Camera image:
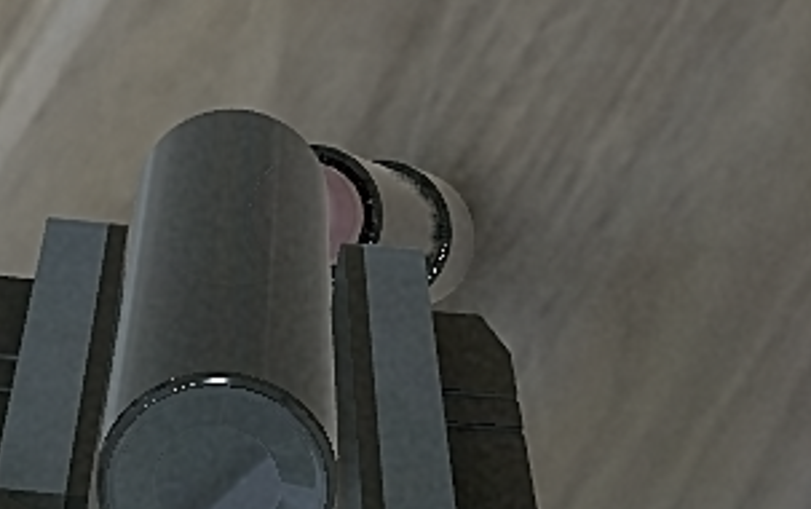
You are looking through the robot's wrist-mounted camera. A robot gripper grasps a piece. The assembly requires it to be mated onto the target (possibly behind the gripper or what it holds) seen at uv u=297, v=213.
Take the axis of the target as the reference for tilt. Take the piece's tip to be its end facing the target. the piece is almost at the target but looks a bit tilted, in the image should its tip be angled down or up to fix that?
its tip should be angled down.
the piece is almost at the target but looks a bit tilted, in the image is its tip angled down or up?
its tip is angled up.
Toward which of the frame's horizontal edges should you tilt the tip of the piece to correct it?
Toward the bottom edge
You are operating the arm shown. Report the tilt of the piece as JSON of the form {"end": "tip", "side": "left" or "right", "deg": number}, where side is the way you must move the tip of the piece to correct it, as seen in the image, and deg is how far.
{"end": "tip", "side": "right", "deg": 11.9}
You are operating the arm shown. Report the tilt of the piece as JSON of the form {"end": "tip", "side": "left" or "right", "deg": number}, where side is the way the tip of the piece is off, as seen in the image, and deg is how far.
{"end": "tip", "side": "left", "deg": 11.9}
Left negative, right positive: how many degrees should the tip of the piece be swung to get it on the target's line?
11.9°
